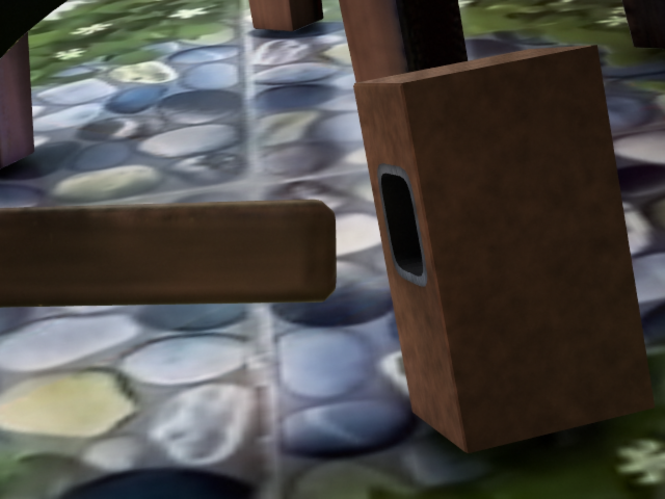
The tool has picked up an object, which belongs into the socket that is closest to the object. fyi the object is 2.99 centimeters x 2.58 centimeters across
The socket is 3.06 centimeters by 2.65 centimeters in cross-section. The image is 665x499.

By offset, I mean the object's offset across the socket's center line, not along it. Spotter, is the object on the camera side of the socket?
Yes
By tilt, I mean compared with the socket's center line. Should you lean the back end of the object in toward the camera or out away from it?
toward
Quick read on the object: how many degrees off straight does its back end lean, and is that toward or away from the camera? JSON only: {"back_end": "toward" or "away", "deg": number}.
{"back_end": "away", "deg": 3}
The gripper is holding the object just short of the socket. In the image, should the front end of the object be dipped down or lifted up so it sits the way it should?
up
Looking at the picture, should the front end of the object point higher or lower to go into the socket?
higher
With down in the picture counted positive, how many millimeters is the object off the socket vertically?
2.6 mm
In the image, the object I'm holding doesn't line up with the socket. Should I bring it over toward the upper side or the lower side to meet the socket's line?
upper
